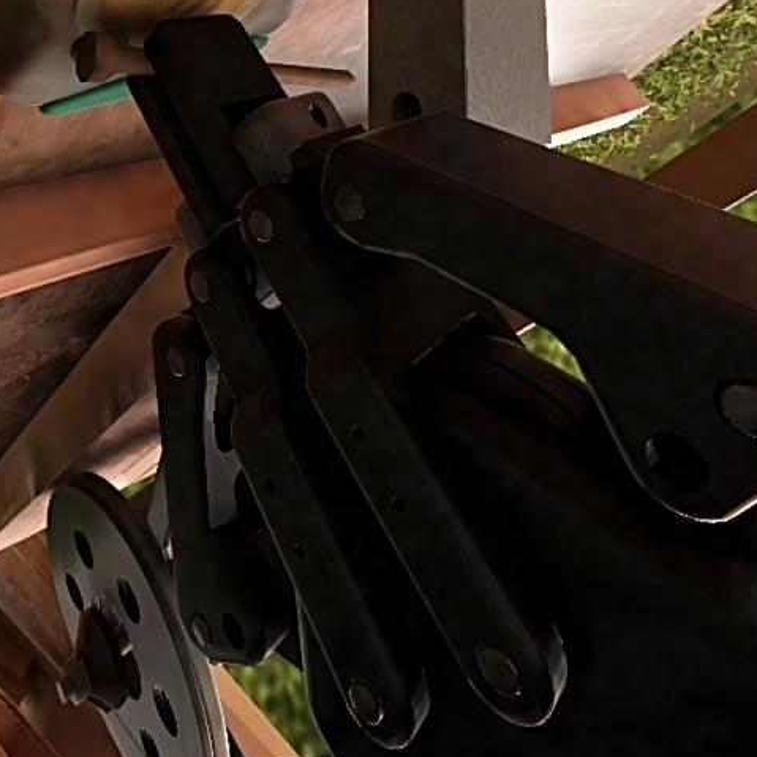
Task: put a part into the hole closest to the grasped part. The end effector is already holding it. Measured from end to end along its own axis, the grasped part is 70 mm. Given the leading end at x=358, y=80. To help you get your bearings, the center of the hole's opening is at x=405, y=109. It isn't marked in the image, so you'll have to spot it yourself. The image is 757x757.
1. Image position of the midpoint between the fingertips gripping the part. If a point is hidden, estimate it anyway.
x=178, y=44

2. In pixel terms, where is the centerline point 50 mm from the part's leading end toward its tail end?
x=182, y=65

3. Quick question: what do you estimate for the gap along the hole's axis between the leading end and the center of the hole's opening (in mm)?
19.1 mm

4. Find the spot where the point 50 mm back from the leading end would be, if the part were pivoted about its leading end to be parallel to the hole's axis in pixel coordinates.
x=211, y=65

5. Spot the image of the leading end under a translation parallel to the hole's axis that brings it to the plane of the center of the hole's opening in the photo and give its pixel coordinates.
x=398, y=84

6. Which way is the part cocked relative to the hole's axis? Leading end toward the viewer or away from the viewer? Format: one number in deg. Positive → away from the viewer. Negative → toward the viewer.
-11

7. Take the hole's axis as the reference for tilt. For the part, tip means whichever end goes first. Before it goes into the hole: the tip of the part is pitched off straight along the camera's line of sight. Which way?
Toward the lens

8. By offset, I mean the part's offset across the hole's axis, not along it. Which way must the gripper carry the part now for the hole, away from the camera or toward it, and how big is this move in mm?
Toward the camera, 2.5 mm.

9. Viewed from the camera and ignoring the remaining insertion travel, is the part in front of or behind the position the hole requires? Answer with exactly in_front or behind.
behind
